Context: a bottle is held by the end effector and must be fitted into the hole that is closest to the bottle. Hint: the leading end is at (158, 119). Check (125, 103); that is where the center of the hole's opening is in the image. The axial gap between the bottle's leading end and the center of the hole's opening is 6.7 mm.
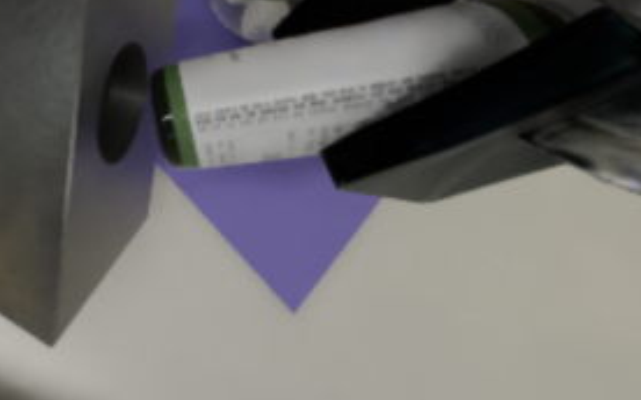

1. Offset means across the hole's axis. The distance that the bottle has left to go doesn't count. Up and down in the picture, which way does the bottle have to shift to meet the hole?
Up
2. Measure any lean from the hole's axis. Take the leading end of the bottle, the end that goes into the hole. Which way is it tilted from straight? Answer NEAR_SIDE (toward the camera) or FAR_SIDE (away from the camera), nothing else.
NEAR_SIDE
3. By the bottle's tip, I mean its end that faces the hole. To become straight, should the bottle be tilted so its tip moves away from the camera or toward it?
It should be tilted so its tip moves away from the camera.
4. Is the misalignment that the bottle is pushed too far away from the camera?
Yes
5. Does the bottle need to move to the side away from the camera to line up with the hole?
No
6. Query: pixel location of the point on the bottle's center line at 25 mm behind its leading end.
(278, 99)
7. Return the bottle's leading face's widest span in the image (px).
99
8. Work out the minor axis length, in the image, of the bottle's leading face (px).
10
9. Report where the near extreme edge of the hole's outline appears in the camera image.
(100, 97)
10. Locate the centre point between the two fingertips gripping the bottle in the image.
(333, 107)
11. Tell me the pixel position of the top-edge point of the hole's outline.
(138, 43)
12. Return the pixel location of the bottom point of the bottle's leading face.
(168, 168)
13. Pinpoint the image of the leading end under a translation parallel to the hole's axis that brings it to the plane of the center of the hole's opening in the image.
(131, 113)
